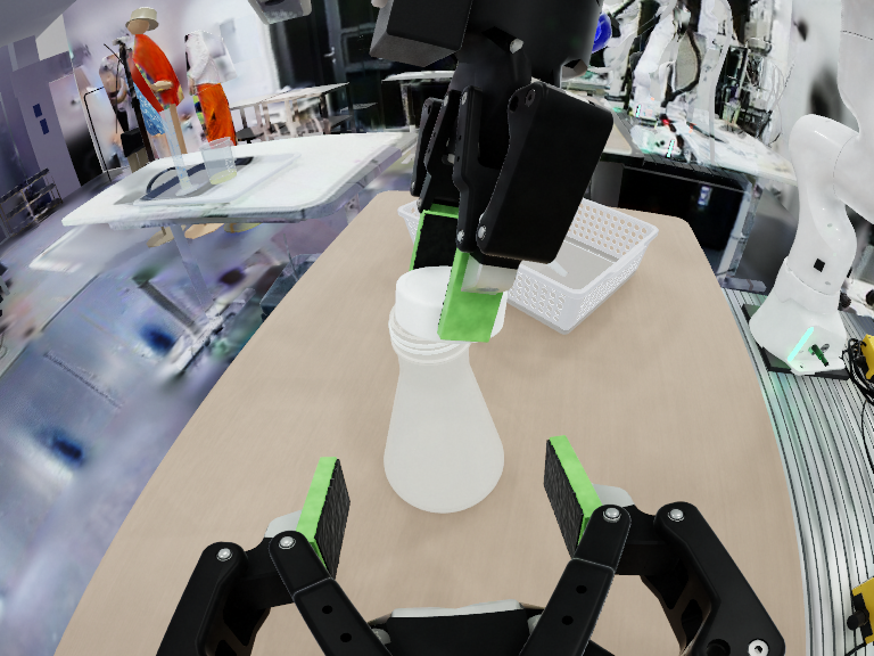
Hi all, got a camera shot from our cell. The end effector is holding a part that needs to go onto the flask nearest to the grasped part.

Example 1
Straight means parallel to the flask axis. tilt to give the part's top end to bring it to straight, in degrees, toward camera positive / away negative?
+13°
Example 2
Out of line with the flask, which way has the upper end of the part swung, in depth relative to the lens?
Away from the lens
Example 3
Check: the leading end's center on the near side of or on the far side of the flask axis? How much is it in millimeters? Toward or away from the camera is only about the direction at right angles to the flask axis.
20.8 mm to the near side
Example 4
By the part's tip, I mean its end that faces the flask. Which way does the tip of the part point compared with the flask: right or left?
Left
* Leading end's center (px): x=449, y=317
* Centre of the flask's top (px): x=429, y=312
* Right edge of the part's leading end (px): x=502, y=320
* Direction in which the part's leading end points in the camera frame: [-0.06, 0.88, 0.47]
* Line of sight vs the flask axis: 51°
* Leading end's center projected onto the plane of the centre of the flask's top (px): x=450, y=336
